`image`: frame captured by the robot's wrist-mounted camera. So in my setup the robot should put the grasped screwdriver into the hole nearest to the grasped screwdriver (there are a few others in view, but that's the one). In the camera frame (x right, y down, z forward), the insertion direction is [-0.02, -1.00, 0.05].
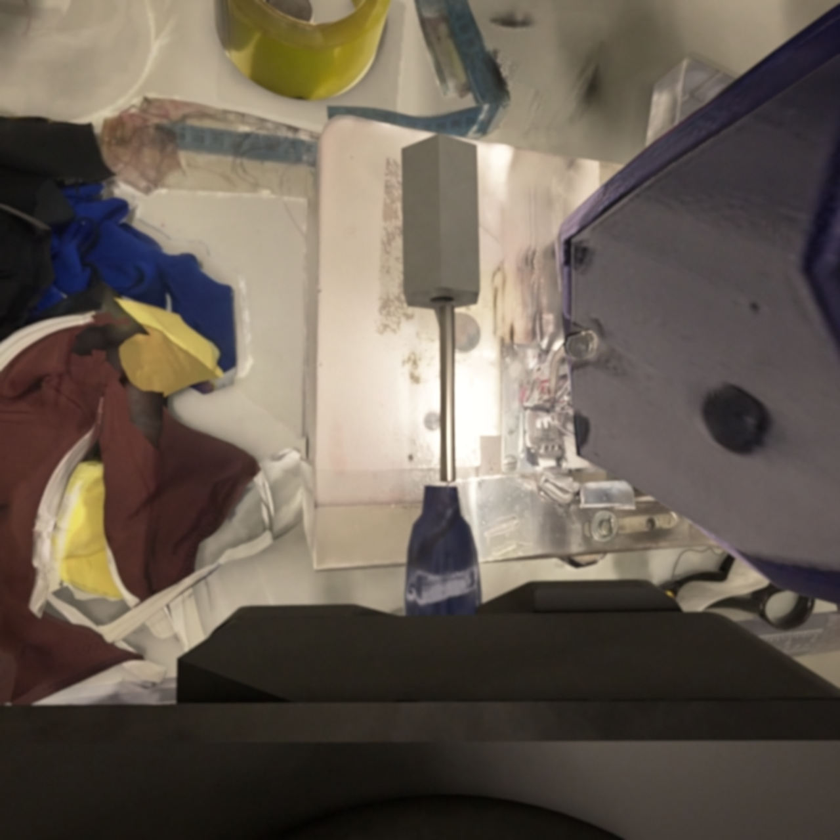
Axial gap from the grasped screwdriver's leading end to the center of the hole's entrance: 1.4 mm
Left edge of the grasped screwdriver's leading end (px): (438,306)
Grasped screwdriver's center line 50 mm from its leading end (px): (449,474)
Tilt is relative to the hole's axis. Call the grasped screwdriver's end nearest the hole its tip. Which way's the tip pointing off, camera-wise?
Away from the camera.
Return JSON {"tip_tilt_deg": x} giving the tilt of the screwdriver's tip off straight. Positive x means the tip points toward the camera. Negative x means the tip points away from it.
{"tip_tilt_deg": -3}
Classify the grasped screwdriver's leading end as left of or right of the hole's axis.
Right
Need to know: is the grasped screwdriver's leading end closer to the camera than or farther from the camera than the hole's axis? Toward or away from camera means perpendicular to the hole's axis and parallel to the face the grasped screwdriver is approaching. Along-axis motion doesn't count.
Farther
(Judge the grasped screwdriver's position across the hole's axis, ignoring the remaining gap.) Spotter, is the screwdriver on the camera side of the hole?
No
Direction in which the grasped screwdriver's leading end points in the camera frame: [-0.01, -0.99, 0.10]
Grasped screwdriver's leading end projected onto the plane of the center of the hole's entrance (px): (446,301)
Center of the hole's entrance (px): (441,299)
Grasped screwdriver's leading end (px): (447,306)
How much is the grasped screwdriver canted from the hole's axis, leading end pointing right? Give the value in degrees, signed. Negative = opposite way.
0
